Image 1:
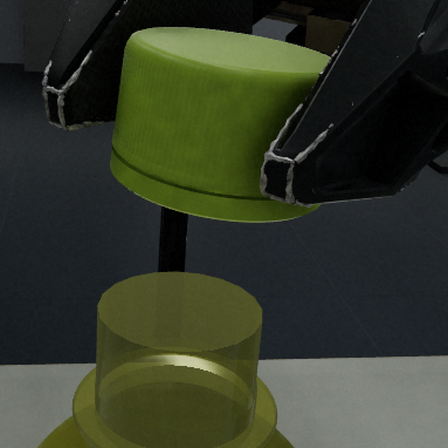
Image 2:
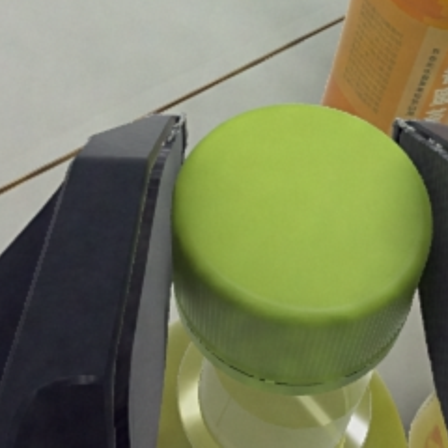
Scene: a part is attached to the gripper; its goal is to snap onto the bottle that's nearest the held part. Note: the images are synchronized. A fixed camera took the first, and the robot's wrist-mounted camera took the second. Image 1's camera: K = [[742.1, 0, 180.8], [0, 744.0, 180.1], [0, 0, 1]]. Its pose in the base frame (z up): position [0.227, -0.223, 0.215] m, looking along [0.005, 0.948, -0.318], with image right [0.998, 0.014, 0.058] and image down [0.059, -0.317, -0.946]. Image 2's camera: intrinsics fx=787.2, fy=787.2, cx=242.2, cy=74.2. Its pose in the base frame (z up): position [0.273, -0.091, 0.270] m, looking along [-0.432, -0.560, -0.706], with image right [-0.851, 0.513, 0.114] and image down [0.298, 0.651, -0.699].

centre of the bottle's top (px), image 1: (180, 307)
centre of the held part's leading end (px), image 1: (216, 179)
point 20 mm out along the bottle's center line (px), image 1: (188, 177)
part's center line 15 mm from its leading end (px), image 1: (234, 72)
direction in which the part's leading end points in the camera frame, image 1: [-0.14, 0.93, 0.34]
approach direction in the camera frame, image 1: [-0.06, 0.95, 0.32]
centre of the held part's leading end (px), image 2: (290, 279)
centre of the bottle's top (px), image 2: (292, 343)
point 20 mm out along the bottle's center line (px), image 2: (316, 272)
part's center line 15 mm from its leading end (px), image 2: (300, 212)
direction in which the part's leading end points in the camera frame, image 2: [-0.03, 0.69, 0.72]
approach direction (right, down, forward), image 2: [-0.11, 0.70, 0.71]
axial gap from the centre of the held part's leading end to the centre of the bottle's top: 20 mm
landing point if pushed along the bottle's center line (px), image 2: (268, 352)
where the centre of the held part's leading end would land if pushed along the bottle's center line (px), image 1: (206, 310)
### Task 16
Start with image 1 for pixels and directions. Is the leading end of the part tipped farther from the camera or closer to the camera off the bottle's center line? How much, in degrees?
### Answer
farther, 1.4°
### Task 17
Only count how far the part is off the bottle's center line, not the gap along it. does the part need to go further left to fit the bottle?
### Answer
yes
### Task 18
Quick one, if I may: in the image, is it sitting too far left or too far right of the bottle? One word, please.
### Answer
right
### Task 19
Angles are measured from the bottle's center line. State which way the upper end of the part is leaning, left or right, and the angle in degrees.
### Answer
Right, 4.8 degrees
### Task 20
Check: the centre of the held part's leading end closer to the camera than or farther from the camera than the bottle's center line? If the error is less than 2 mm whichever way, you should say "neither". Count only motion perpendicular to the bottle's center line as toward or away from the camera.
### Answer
neither
